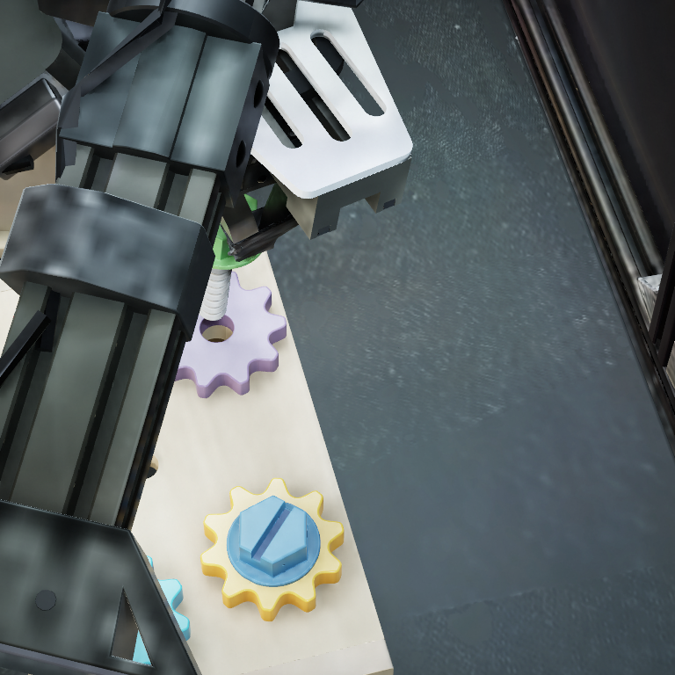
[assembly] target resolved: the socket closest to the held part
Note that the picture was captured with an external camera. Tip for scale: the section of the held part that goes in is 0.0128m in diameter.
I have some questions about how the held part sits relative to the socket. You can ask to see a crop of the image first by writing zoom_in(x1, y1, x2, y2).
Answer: zoom_in(140, 230, 280, 370)
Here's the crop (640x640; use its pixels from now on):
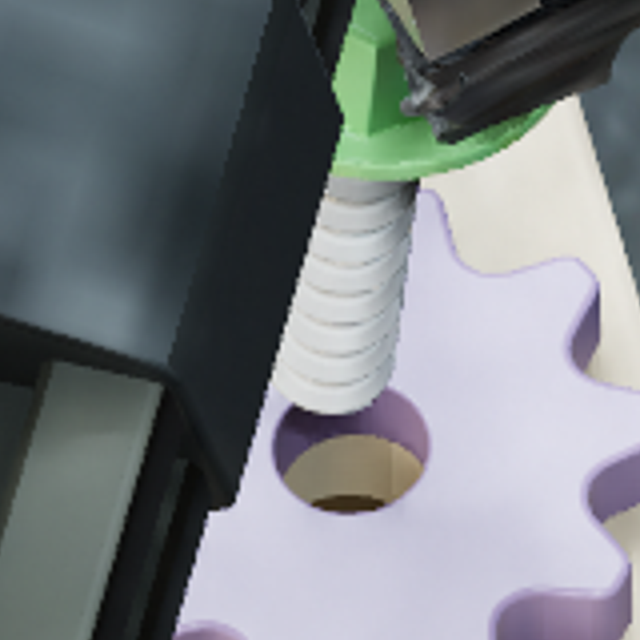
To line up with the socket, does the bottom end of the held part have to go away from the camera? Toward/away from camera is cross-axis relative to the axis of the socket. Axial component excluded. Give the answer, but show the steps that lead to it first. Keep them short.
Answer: Lower end at [322, 365], socket at [351, 446]
Gap along the axis ≈ 7.2 mm
Pushed straight in, it lands at [326, 411]
Its miss has a component of 37.0 px away from the camera
Scale that way ≈ 10.01 px/mm
Offset = 37.0 / 10.01 = 3.7 mm
=> no
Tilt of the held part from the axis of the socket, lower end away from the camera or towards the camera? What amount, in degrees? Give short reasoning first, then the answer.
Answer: If it were straight, the held part would be seen about 33° from end-on
It's seen about 38° from end-on
Its top leans 38 - 33 = 5° away from the camera, so its lower end points towards the camera
=> towards, 5°
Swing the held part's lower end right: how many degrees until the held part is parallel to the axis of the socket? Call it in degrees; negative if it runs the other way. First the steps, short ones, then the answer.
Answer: Lower end at [322, 365]
30 mm back along its center line: [351, 139]
If it were straight, that would be at [306, 164]
The difference has a component of 46.9 px right
At about 12.26 px/mm, that's 46.9 / 12.26 = 3.8 mm
Its top leans asin(3.8 / 30) = 7° that way, so its lower end points left
=> 7
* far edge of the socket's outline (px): [345, 380]
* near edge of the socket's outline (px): [356, 513]
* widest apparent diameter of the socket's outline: 155 px
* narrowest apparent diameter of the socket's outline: 131 px
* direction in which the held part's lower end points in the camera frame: [-0.12, 0.60, 0.79]
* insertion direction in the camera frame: [0.00, 0.53, 0.85]
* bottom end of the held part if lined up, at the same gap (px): [347, 400]
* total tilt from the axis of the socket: 9°
